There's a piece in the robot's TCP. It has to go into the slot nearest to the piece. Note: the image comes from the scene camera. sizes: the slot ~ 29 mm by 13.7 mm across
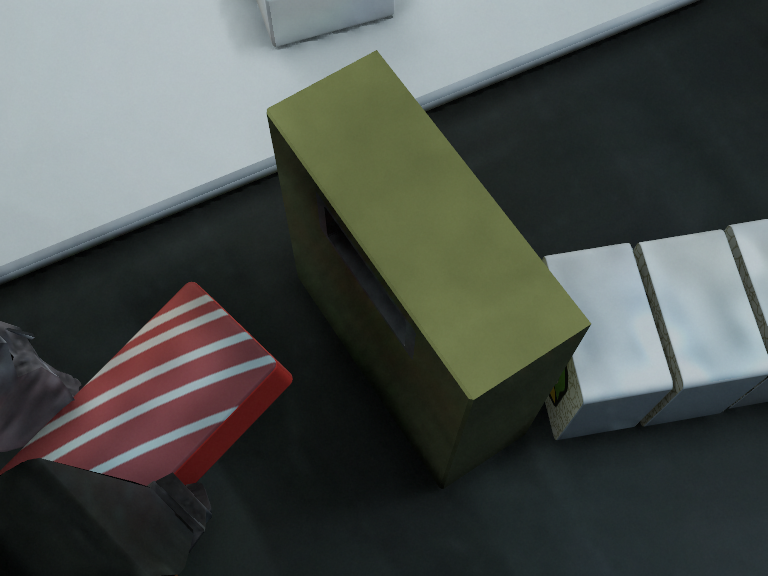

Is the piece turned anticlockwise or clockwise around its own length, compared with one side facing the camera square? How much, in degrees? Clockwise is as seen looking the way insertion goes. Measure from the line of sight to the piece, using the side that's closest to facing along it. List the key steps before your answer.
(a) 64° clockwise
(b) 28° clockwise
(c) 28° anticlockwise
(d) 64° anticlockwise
Across its leading end, its midline runs from (201, 287) to (288, 371)
Square to the camera, that would run from (194, 281) to (292, 375)
So it's rolled about 28° anticlockwise
=> c
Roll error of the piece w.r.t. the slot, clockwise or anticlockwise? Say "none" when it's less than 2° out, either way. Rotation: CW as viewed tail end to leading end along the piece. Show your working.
Across its leading end, its midline runs from (201, 287) to (288, 371)
Matched to the slot, that would run from (198, 285) to (290, 373)
So it's rolled about 7° anticlockwise
=> Anticlockwise
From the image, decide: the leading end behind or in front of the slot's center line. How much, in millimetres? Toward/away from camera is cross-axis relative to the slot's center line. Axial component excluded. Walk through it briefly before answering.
Leading end at (243, 328), slot at (364, 276)
Gap along the axis ≈ 25.2 mm
Pushed straight in, it lands at (353, 263)
Its miss has a component of 2.7 px away from the viewer
Scale that way ≈ 1.03 px/mm
Offset = 2.7 / 1.03 = 2.6 mm
=> 2.6 mm behind
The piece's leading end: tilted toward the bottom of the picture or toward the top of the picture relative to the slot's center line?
Up
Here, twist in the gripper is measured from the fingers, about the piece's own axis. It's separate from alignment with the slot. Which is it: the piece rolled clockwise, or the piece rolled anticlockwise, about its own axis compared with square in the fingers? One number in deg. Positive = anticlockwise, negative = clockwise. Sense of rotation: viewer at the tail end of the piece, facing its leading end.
+6
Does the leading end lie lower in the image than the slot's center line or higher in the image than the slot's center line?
Higher
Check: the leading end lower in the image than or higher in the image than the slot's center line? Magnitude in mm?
3.3 mm higher
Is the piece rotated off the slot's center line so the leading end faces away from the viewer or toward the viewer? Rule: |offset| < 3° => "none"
Toward
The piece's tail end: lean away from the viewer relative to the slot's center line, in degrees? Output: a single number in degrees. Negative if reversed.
+5
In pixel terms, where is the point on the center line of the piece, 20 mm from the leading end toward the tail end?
(169, 404)
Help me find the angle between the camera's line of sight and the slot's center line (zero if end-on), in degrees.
78
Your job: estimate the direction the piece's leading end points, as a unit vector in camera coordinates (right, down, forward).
[0.69, -0.72, 0.12]
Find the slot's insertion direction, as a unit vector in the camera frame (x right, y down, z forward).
[0.84, -0.50, 0.22]
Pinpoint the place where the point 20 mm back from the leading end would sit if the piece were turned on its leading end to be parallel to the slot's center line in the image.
(151, 382)
